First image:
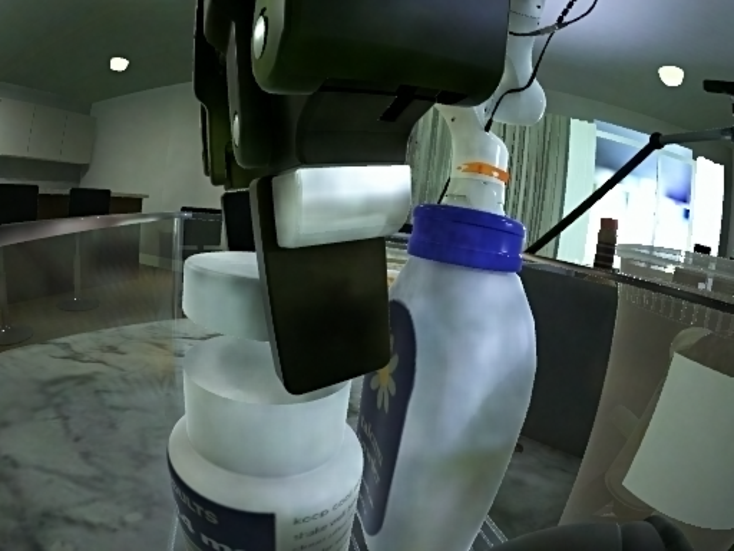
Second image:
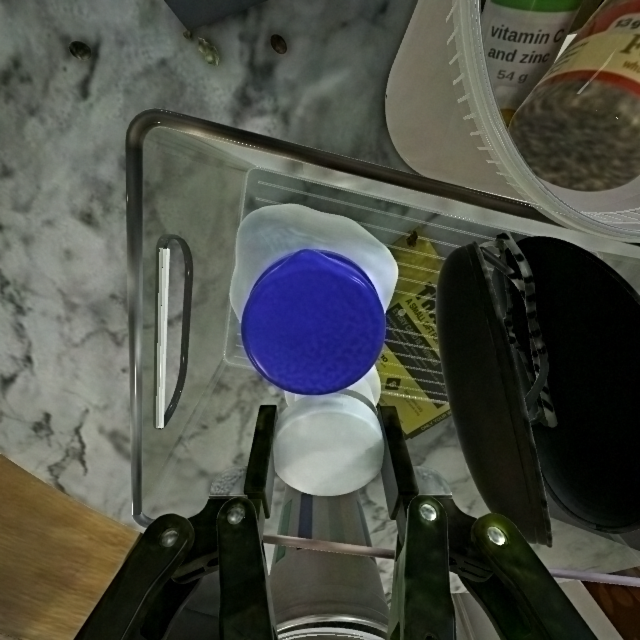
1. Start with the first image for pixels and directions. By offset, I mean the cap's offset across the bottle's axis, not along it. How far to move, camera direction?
5.3 mm toward the camera.
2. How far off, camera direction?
5.3 mm too far from the camera.
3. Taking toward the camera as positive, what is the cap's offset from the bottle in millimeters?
-5.3 mm
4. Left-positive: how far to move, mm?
1.8 mm
